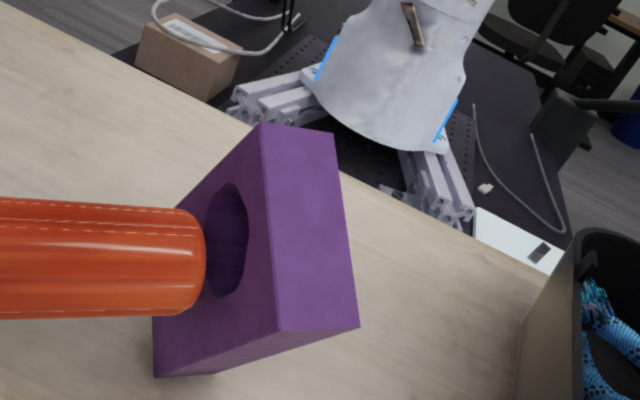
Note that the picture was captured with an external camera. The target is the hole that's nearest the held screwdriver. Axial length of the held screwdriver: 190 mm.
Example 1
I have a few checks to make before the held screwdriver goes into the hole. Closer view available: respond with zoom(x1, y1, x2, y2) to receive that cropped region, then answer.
zoom(0, 10, 380, 390)
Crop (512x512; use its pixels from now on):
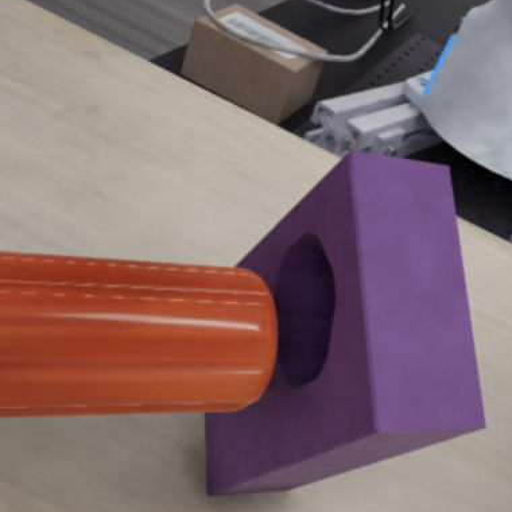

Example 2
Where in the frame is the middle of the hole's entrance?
[301, 310]

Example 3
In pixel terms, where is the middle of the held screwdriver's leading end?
[258, 339]

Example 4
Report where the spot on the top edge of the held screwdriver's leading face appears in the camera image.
[262, 277]

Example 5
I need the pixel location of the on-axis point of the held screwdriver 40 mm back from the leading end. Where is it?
[50, 334]

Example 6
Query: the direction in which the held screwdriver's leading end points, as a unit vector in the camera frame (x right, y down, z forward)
[0.84, 0.08, 0.54]

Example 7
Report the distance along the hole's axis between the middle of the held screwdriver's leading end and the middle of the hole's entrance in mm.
7 mm

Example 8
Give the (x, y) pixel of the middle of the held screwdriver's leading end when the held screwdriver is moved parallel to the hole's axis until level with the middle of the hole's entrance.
[288, 340]

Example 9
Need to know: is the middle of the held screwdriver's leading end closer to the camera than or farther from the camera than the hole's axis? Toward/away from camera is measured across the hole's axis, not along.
Farther

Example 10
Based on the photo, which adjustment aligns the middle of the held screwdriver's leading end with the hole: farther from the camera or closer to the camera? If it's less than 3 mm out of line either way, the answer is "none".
Closer

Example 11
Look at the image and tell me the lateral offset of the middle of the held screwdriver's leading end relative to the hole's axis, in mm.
9 mm
